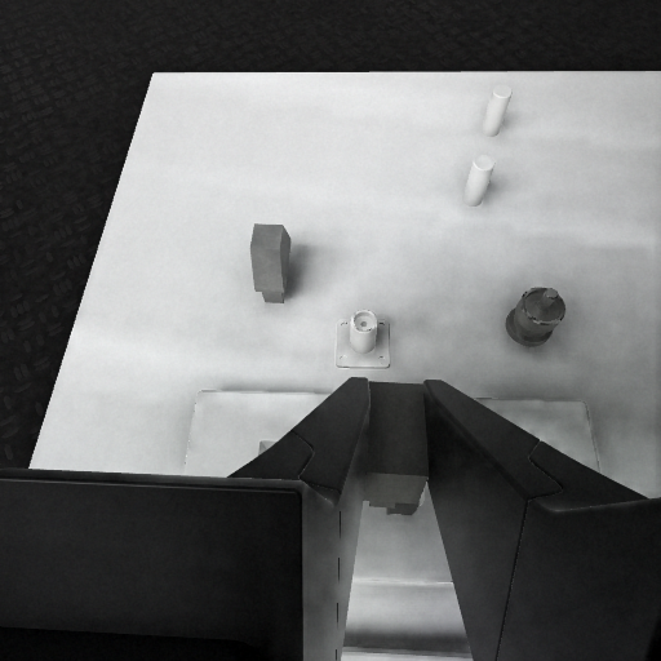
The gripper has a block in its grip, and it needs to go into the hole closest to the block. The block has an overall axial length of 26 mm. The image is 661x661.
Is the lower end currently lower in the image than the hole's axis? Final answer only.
Yes
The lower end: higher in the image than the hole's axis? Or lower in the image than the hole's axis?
Lower
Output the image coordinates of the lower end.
[386, 474]
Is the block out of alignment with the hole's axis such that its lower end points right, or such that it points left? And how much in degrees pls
Left, 1 deg
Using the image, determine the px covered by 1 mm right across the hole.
3.6
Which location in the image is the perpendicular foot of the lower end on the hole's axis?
[411, 468]
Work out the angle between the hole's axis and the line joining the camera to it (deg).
12 deg
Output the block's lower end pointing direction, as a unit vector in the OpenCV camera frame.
[0.01, 0.62, 0.79]
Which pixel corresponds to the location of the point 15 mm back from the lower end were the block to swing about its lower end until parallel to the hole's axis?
[391, 461]
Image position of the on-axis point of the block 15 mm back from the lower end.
[391, 448]
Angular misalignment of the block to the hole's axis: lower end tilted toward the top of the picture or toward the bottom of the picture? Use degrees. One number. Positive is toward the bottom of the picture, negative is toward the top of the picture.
11
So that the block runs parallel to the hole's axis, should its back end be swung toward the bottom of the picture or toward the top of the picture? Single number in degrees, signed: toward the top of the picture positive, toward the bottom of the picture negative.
-11
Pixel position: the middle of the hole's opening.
[404, 479]
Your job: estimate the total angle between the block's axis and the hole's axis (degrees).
11 deg
